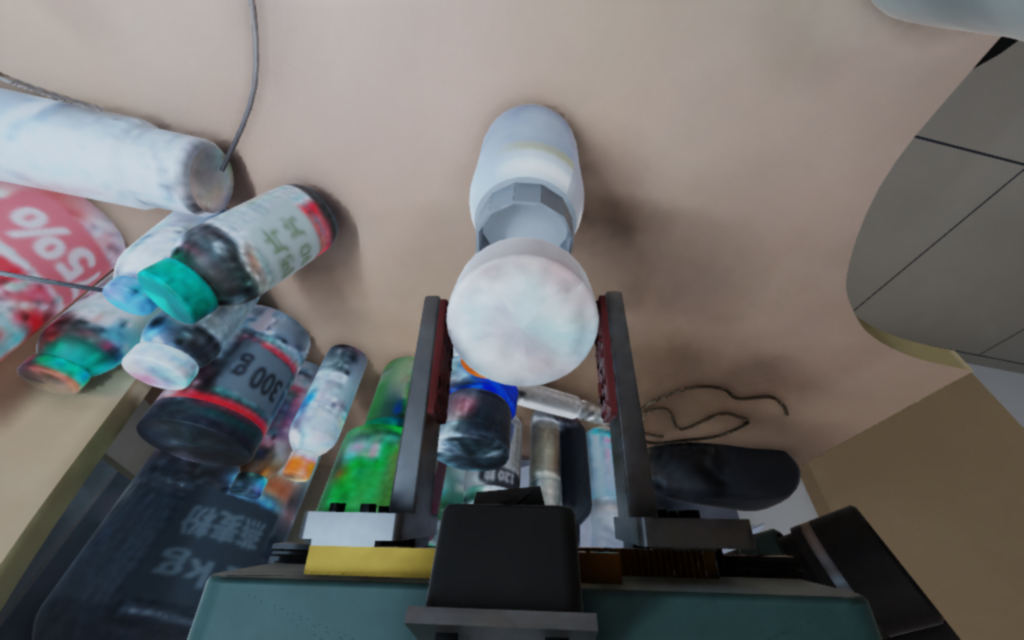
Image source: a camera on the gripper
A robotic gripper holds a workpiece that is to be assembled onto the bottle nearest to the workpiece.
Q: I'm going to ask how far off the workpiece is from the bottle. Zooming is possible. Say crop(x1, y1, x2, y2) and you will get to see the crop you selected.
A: crop(380, 110, 670, 400)
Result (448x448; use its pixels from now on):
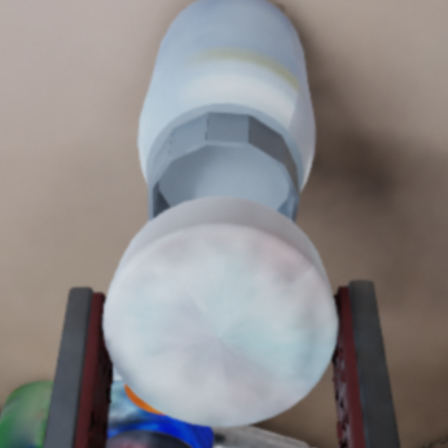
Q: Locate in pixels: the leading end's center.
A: (221, 296)
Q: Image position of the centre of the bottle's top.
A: (222, 209)
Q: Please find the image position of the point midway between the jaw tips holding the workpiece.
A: (220, 305)
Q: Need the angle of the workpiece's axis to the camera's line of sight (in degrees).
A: 27°
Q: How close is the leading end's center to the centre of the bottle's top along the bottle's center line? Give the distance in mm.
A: 40.5 mm
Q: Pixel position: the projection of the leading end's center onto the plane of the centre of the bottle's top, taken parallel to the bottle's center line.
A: (226, 201)
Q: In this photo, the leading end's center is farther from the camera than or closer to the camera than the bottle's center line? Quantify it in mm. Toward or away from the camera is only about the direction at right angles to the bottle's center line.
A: Closer, 3.2 mm
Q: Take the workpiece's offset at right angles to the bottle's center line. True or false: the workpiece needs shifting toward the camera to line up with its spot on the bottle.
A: False
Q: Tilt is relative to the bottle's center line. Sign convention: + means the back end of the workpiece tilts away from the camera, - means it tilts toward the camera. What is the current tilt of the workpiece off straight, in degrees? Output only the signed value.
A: -17
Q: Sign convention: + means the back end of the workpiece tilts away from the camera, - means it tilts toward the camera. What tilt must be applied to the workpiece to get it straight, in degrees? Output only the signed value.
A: +17
